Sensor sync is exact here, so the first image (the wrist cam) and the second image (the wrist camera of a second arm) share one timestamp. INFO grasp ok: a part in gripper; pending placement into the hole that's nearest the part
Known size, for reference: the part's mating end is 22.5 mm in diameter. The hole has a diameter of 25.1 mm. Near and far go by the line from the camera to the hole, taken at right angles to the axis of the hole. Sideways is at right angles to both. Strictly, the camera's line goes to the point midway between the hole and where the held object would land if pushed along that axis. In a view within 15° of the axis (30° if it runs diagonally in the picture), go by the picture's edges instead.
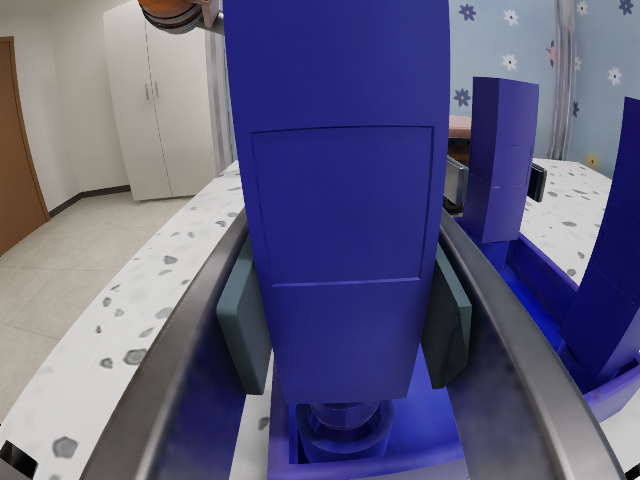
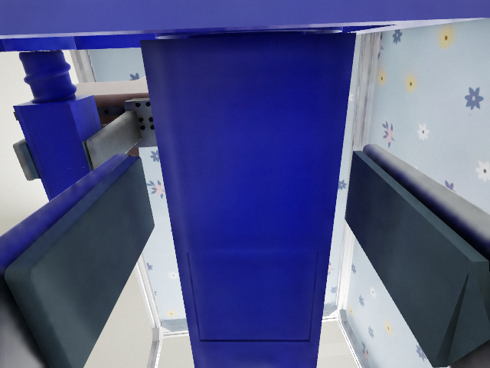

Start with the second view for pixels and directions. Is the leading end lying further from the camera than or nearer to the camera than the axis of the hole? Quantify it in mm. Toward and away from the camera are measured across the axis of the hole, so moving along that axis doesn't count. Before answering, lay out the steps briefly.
The second view: leading end at (40, 51), hole at (43, 50)
The first view: leading end at (343, 405), hole at (344, 410)
Let g be the gap along the axis, d the offset away from the second view's camera, and s the offset to the right in the second view
s ≈ -1.1 mm
In the second view it looks 0.4 mm out along the axis: 1.0 g + 0.01 d = 0.4
In the first view it looks 1.7 mm out along the axis: 0.51 g - 0.76 d - 0.41 s = 1.7
Solving: g = 0.4 mm, d = -1.4 mm
Final answer: 1.4 mm nearer
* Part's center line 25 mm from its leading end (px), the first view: (343, 358)
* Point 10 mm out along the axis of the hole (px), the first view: (344, 394)
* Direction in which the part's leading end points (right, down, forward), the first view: [0.05, 0.88, 0.48]
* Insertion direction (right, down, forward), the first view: [0.06, 0.88, 0.47]
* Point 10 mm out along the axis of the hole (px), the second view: (49, 70)
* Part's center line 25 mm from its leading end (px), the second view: (55, 99)
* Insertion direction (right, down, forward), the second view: [-0.03, -0.90, -0.43]
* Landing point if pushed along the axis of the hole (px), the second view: (40, 50)
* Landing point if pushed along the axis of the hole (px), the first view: (343, 405)
